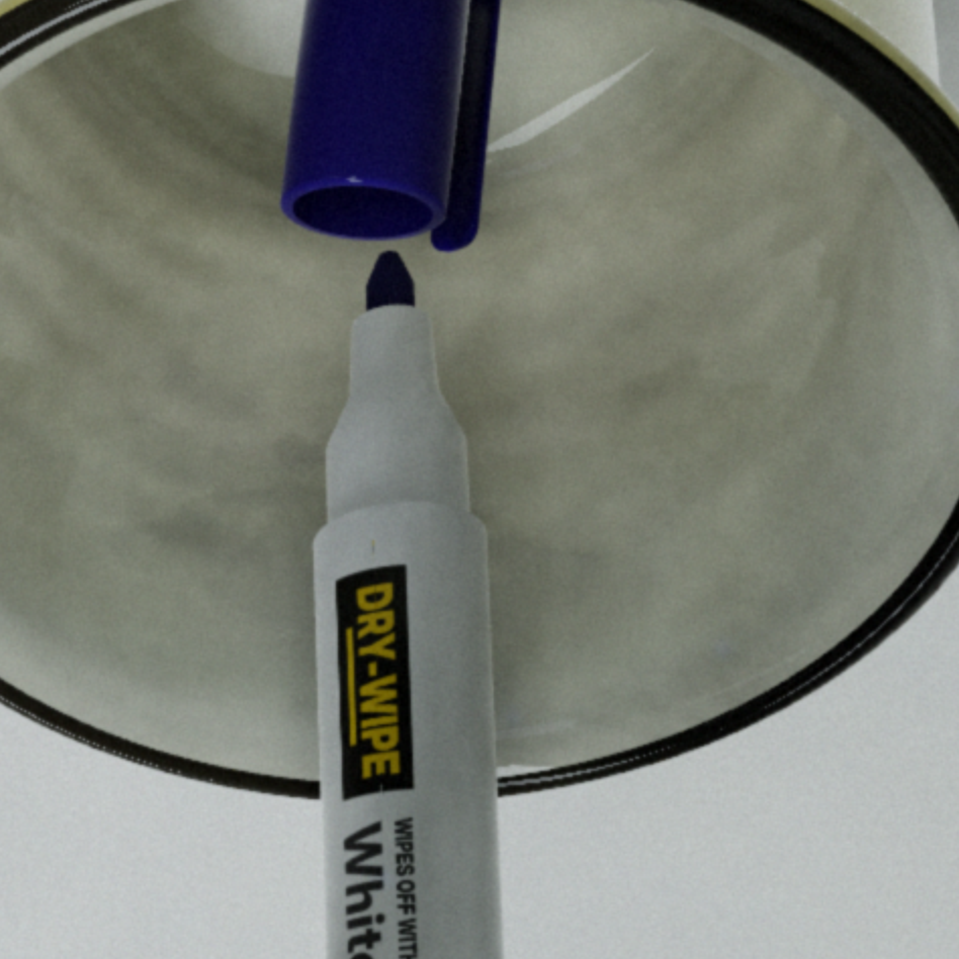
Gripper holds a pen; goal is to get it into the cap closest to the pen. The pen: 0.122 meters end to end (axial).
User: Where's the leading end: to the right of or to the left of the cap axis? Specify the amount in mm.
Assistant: right, 2.9 mm

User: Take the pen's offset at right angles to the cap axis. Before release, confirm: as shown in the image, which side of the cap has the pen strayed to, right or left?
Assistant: Right

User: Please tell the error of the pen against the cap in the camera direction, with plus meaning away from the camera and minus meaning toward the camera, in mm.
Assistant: -5.0 mm

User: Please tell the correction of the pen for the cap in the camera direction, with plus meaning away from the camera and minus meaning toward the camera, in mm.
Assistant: +5.0 mm

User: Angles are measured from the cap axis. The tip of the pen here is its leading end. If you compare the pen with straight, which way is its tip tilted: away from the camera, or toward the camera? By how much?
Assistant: Away from the camera, 13 degrees

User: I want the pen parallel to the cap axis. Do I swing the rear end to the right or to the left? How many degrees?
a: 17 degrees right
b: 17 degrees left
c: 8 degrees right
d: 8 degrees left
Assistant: d

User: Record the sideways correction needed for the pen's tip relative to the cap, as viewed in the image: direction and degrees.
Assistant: Right, 8°

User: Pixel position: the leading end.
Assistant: x=388, y=252

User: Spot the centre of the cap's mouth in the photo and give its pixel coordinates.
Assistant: x=362, y=212

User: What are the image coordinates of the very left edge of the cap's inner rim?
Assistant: x=292, y=207

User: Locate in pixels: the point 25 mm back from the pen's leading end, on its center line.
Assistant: x=397, y=503

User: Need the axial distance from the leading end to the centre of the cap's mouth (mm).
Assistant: 5.3 mm

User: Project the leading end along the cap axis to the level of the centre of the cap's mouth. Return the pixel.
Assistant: x=395, y=194

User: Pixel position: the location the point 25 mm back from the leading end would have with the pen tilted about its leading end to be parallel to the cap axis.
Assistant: x=356, y=523
